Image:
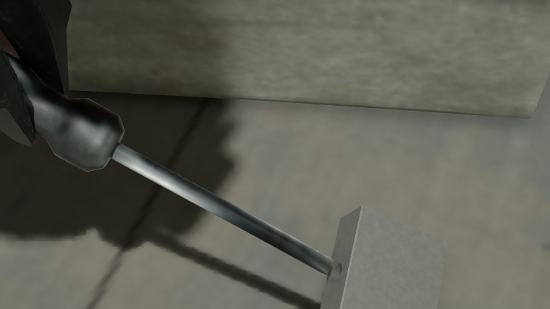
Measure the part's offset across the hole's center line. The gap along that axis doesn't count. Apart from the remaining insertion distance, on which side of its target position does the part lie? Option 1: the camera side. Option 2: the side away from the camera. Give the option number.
1
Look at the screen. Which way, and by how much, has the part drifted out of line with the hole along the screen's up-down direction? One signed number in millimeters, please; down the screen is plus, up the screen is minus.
-0.9 mm
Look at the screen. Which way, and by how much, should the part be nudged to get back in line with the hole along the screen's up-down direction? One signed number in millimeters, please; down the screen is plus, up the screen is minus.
+0.9 mm
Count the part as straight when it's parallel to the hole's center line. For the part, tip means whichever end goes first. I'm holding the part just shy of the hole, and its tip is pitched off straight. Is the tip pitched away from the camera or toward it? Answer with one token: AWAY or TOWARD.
TOWARD
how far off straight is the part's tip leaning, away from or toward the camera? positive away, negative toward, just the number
-12.6°
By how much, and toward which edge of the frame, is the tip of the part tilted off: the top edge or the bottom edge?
6.8° toward the bottom edge
